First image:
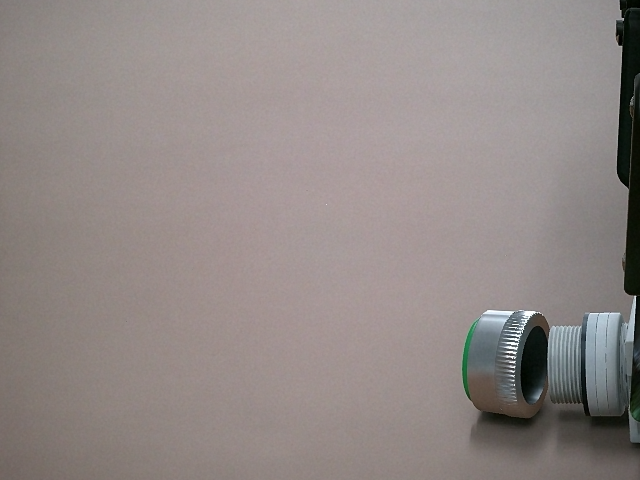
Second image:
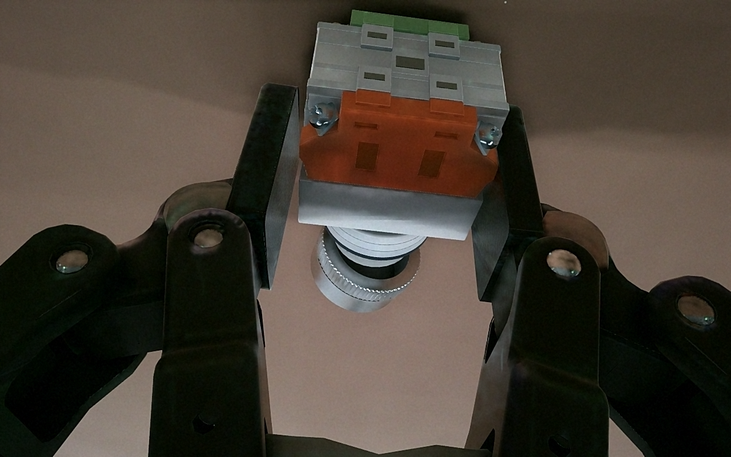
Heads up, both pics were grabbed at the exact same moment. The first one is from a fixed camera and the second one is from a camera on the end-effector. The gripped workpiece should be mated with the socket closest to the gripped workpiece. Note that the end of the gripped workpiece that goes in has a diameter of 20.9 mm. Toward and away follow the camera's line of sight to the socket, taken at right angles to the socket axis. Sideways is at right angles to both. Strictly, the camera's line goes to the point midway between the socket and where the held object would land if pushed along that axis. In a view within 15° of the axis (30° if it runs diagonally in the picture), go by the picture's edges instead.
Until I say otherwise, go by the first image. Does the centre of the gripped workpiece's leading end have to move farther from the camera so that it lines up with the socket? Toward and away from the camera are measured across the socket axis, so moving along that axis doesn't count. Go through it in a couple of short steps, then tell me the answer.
The first image: leading end at [552, 364], socket at [534, 365]
The second image: leading end at [372, 233], socket at [373, 244]
Let g be the gap along the axis, d the offset away from the first image's camera, and s the offset downward in the first image
s ≈ -0.6 mm
In the first image it looks 4.7 mm out along the axis: 0.94 g + 0.34 d = 4.7
In the second image it looks -1.7 mm across the axis (right is positive): -1.0 d - 0.01 s = -1.7
Solving: g = 4.4 mm, d = 1.7 mm
Final answer: no
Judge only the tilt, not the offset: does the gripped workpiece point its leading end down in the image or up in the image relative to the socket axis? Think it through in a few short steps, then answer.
Leading end at [552, 364]
20 mm back along its center line: [627, 364]
If it were straight, that would be at [623, 372]
The difference has a component of 8.2 px up in the image
At about 3.77 px/mm, that's 8.2 / 3.77 = 2.2 mm
Its tail end leans asin(2.2 / 20) = 6° that way, so its leading end points down in the image
Final answer: down
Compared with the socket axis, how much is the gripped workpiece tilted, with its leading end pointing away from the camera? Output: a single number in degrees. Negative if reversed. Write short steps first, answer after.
If it were straight, the gripped workpiece would be seen about 71° from end-on
It's seen about 83° from end-on
Its tail end leans 83 - 71 = 12° farther from the camera, so its leading end points closer to the camera
Final answer: -12
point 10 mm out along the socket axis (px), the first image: [569, 368]
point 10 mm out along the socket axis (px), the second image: [387, 224]
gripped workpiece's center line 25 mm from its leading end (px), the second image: [386, 171]
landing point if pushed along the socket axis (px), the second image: [367, 242]
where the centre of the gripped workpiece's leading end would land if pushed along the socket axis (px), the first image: [536, 363]
